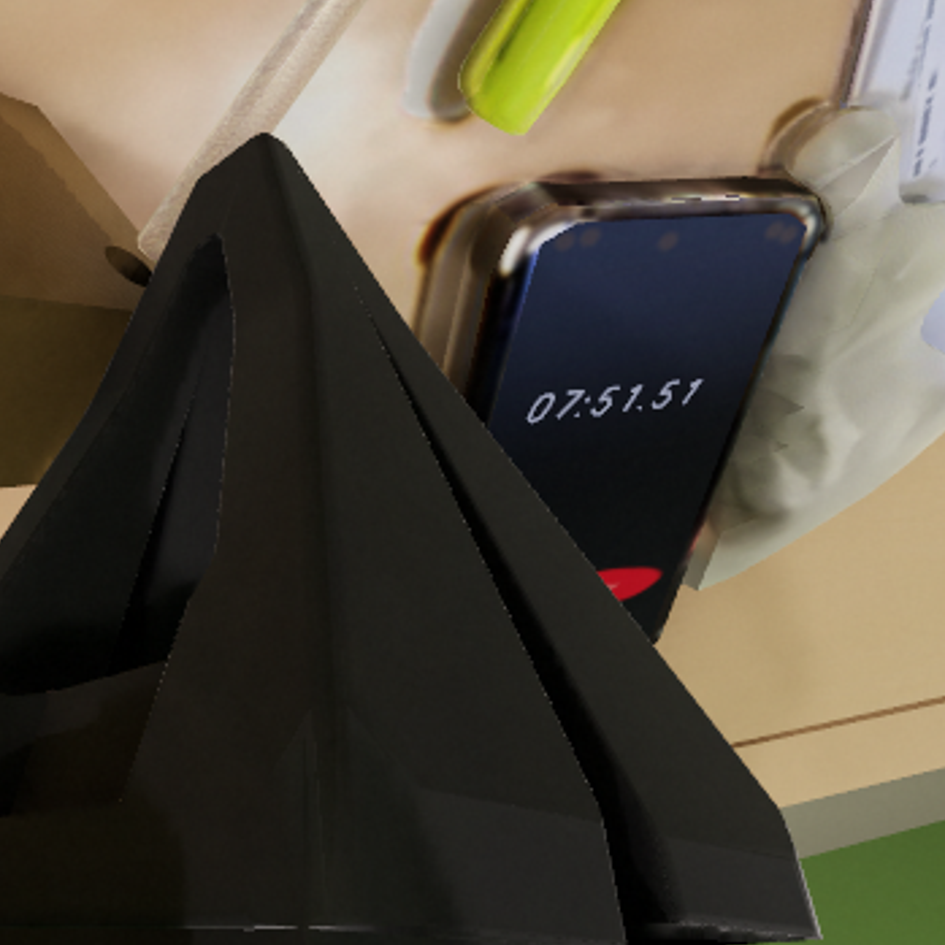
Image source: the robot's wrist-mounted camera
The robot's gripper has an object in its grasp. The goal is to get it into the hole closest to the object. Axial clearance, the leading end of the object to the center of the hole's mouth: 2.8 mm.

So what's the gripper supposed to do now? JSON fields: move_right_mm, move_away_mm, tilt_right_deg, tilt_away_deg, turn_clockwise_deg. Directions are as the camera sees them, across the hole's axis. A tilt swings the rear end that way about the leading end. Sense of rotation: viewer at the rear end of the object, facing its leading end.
{"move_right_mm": -1.7, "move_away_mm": -2.0, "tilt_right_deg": 1, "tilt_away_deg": -1, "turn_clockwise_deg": 0}

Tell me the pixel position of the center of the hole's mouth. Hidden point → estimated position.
(130, 266)

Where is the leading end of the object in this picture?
(154, 253)

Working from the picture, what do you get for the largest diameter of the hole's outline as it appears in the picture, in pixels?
62 px

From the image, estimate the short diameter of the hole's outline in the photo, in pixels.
23 px

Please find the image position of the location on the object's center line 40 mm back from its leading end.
(323, 17)

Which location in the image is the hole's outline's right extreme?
(155, 285)

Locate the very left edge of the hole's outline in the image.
(105, 247)

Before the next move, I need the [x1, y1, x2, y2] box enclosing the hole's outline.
[104, 245, 156, 287]

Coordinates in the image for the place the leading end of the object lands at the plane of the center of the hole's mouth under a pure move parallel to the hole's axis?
(143, 269)

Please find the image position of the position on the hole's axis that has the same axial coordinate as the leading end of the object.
(142, 250)

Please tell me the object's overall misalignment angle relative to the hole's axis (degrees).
1 degree
